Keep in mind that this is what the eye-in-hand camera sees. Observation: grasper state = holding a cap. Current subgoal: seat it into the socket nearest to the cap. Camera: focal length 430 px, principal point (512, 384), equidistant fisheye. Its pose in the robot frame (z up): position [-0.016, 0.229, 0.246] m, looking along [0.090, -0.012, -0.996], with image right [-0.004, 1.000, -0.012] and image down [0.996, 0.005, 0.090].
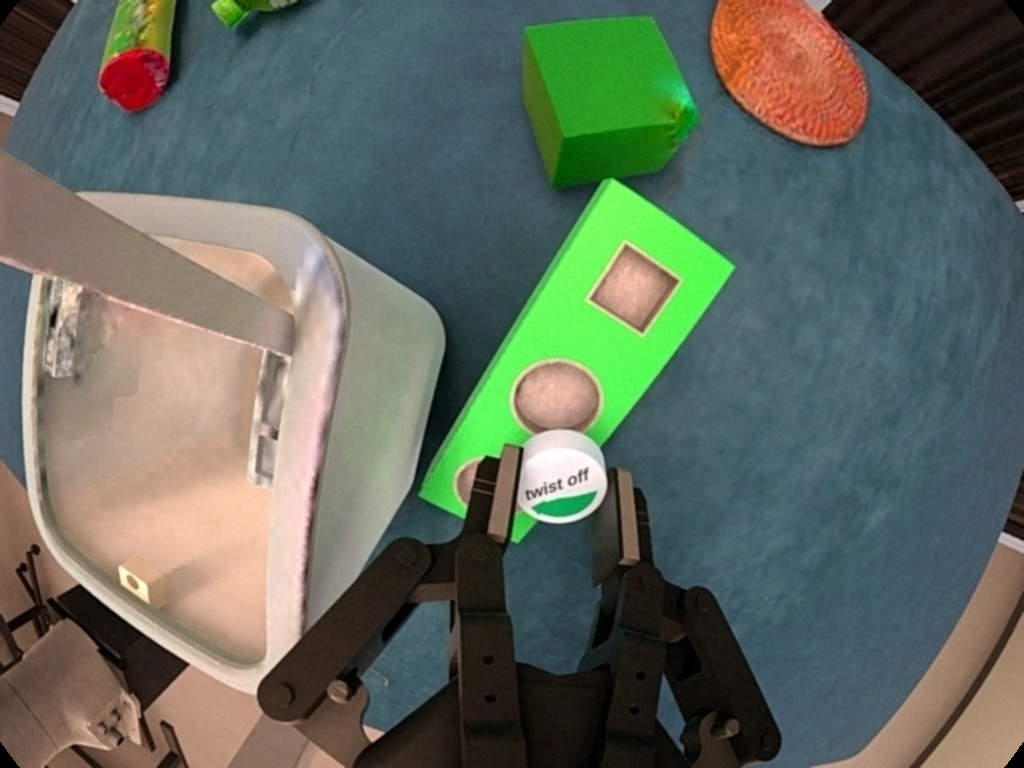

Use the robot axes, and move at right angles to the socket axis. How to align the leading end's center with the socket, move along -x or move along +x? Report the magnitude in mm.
-x, 12.3 mm

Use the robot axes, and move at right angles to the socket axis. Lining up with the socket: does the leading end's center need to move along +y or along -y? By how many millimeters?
-y, 1.6 mm

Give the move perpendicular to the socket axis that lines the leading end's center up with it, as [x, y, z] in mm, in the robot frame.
[-12.3, -1.6, 4.5]

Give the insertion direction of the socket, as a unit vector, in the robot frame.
[-0.35, 0.08, -0.93]

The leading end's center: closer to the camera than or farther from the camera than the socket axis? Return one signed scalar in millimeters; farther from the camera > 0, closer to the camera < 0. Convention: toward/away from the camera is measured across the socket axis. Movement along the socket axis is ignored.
13.1

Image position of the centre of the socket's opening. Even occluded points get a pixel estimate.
(556, 402)

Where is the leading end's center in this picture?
(559, 468)

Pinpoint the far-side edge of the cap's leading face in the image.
(558, 503)

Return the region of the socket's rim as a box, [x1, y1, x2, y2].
[513, 362, 599, 438]

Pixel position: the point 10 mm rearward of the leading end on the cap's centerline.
(560, 485)

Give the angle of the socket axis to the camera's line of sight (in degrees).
28°

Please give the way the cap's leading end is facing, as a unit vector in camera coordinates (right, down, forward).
[0.05, -0.40, 0.92]

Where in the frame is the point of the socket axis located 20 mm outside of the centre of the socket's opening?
(556, 428)

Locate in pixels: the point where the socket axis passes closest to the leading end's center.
(556, 438)

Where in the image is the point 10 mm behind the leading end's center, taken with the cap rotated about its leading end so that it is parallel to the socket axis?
(559, 486)

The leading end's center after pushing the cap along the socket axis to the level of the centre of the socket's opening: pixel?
(558, 429)
